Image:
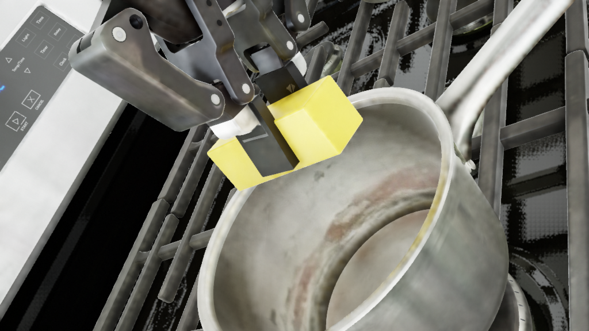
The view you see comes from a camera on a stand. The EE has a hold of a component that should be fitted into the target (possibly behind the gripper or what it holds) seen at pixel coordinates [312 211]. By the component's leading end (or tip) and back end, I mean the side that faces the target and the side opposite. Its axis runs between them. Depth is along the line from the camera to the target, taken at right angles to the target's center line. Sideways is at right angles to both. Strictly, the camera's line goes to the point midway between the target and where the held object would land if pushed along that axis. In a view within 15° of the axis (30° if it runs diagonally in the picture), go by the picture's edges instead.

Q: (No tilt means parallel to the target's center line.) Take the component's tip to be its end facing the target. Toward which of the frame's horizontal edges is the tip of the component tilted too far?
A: Toward the bottom edge
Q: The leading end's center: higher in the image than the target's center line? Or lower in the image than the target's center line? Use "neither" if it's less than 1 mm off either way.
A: higher
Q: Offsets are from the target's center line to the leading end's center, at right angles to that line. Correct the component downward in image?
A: Yes
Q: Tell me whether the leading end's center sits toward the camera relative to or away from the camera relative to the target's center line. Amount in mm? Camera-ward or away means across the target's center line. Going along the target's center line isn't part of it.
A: away, 23 mm
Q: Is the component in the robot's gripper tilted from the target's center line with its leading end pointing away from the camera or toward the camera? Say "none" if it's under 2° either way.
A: toward
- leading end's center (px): (298,158)
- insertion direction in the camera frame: [0.67, 0.58, 0.47]
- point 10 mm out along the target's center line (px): (298,200)
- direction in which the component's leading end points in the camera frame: [0.60, 0.74, 0.29]
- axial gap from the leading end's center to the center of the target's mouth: 13 mm
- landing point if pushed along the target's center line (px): (315,173)
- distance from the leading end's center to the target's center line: 27 mm
